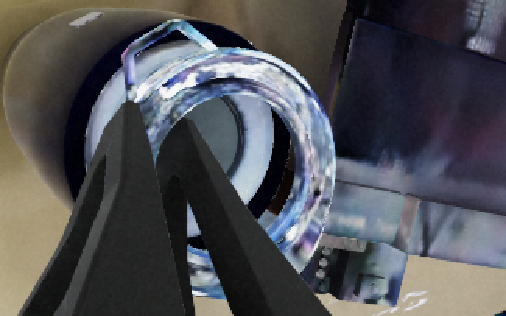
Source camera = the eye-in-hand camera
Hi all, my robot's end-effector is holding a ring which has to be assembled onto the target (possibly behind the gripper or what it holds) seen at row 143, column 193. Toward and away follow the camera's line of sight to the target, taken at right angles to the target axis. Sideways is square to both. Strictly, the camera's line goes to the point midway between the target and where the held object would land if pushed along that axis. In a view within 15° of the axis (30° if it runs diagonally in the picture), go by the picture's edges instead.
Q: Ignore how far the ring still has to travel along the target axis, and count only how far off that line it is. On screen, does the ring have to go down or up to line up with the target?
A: Up
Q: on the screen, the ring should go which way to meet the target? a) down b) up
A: b
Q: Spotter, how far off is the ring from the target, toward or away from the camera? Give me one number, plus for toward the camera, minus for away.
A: -5.2 mm
